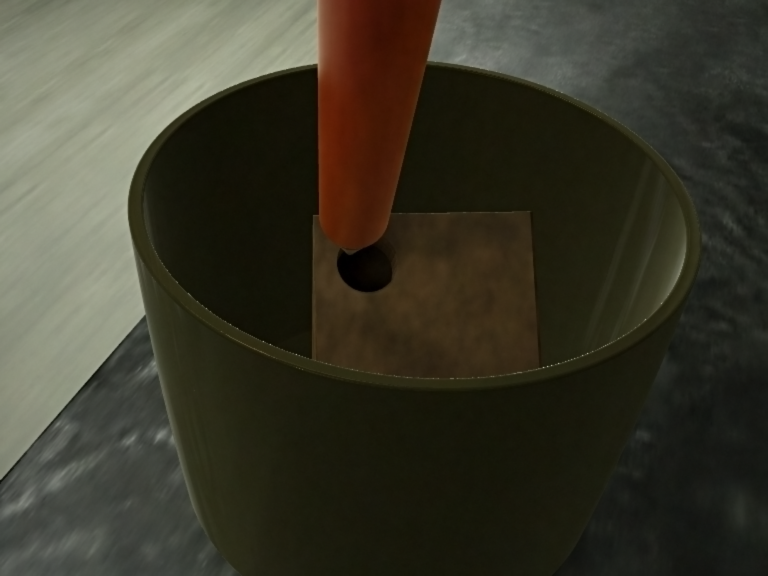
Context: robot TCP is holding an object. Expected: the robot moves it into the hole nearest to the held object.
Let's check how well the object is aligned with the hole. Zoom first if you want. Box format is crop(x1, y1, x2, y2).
crop(260, 190, 430, 360)
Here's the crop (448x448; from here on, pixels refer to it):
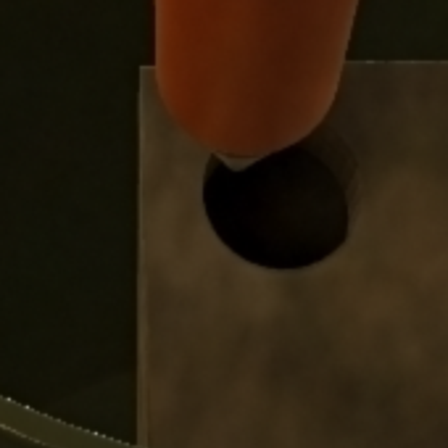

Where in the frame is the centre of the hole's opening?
(283, 189)

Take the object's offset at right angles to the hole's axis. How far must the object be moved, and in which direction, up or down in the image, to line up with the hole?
2 mm down

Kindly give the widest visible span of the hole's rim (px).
161 px

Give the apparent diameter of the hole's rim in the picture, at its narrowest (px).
157 px

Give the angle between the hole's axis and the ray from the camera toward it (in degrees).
11°

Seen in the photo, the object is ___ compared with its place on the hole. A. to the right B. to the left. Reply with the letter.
B

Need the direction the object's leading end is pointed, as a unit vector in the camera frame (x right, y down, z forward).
[-0.07, 0.23, 0.97]

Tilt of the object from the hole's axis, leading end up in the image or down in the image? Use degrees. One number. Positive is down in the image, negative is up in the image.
+5

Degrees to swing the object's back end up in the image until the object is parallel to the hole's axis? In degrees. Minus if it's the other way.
-5

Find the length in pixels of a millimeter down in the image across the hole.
13.1

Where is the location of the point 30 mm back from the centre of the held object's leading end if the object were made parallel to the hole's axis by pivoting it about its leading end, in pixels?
(257, 72)

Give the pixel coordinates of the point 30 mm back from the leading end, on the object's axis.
(252, 32)

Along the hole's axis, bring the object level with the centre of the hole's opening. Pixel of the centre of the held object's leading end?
(236, 164)

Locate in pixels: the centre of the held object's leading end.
(236, 161)
